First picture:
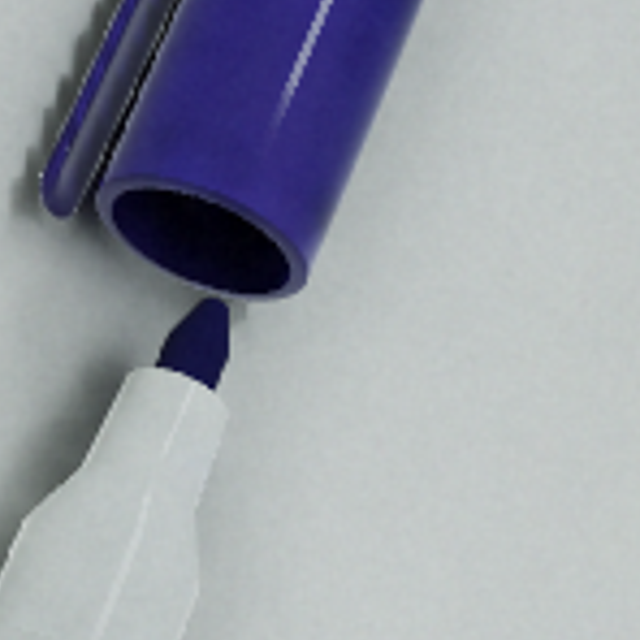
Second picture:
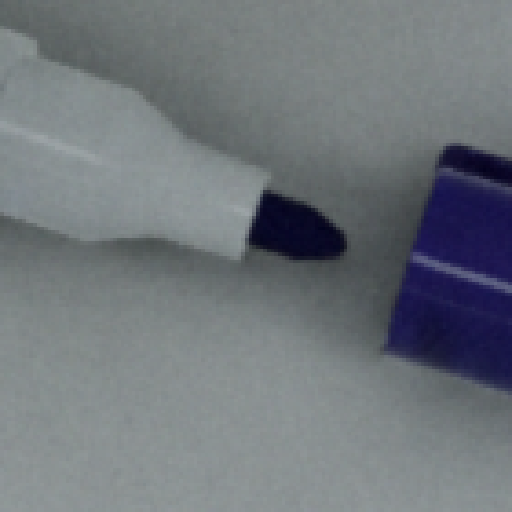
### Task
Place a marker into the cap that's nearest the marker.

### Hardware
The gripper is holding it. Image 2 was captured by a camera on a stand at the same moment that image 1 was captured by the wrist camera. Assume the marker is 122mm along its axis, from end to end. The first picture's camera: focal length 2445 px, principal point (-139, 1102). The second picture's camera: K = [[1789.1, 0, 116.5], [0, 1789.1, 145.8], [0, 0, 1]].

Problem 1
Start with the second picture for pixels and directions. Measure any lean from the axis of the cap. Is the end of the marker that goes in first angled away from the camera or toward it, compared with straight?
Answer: away
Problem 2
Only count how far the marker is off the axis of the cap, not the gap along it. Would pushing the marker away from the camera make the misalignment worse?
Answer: No
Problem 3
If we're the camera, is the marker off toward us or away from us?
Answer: toward us
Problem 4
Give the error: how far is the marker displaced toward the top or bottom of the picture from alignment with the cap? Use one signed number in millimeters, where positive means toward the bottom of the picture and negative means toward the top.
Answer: +0.6 mm
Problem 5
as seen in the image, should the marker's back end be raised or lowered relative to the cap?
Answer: it should be lowered.
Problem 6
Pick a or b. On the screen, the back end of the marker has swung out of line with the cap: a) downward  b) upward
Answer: b
